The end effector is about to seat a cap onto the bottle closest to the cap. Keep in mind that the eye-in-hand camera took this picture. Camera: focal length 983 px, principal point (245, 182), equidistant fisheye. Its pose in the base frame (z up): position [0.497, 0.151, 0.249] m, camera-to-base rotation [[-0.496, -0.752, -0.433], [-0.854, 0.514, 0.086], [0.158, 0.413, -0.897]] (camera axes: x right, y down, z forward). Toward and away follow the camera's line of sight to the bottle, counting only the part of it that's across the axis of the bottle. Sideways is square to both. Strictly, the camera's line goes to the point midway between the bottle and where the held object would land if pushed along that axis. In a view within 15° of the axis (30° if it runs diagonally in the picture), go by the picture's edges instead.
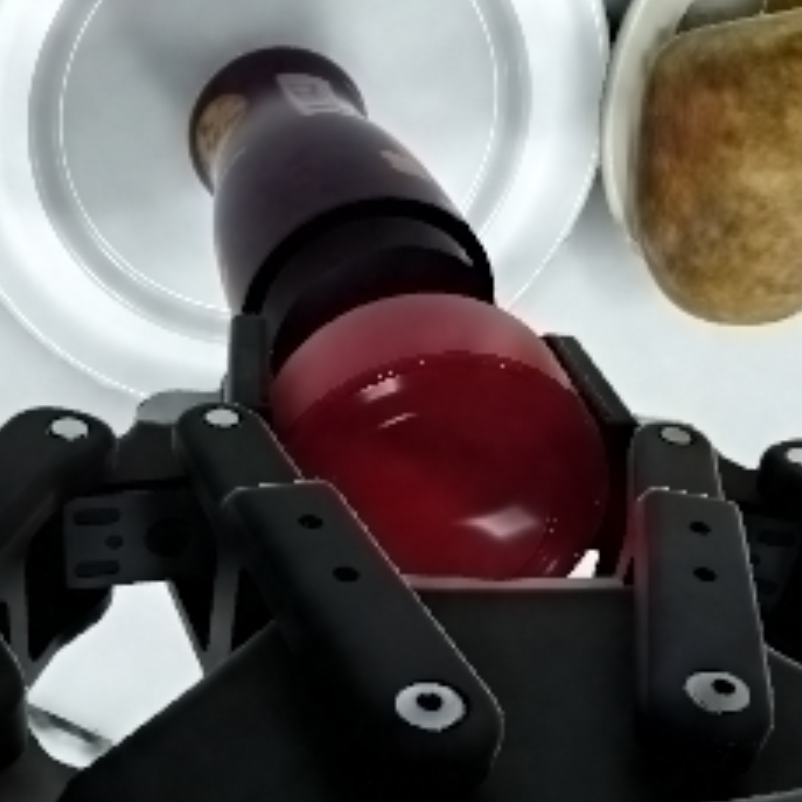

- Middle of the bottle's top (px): (388, 351)
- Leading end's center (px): (416, 438)
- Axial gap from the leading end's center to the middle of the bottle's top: 23.7 mm
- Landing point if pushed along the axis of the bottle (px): (376, 354)
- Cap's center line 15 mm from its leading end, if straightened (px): (447, 501)

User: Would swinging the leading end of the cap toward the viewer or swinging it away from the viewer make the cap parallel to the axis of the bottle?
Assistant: Toward

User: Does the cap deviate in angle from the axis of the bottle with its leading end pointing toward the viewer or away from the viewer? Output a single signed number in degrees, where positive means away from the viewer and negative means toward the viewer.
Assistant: 12

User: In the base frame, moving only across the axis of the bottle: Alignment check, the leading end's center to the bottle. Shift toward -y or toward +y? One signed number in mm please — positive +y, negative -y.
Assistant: -2.0

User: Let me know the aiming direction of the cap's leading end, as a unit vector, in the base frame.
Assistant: [-0.22, -0.07, -0.97]

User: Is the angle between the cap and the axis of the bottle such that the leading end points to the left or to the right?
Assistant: Right

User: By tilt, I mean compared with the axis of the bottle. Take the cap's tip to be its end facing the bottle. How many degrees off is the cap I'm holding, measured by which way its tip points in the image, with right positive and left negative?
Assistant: 5°

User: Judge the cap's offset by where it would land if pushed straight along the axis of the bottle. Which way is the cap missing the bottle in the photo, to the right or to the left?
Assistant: It's missing it to the left.

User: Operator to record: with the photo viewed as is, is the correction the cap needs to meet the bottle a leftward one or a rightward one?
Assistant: Rightward

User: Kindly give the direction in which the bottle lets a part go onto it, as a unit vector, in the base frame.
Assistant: [0.00, 0.00, -1.00]

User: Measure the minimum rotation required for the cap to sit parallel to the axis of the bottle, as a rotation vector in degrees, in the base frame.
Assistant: [4, -13, 0]
